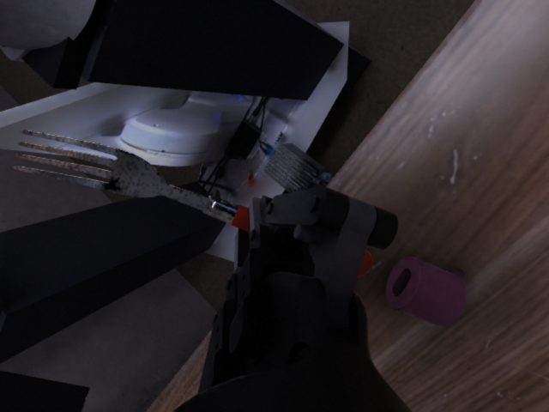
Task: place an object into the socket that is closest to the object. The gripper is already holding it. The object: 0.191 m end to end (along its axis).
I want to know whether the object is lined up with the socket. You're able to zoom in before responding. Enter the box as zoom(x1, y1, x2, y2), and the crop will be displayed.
zoom(360, 220, 460, 320)
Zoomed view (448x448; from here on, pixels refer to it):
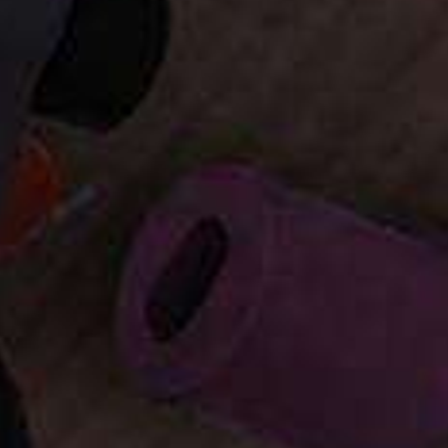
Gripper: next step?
Tilt the object's rear end 2.9° away from the viewer, pivoting on its leading end. Shift the object 2 mm toward the bottom of the picture. Then slide it straight in.
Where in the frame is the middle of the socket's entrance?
[186, 279]
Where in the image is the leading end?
[40, 209]
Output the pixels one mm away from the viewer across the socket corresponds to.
4.0
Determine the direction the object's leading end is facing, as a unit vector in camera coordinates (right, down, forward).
[0.91, 0.36, 0.21]
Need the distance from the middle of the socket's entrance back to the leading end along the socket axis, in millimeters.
23 mm
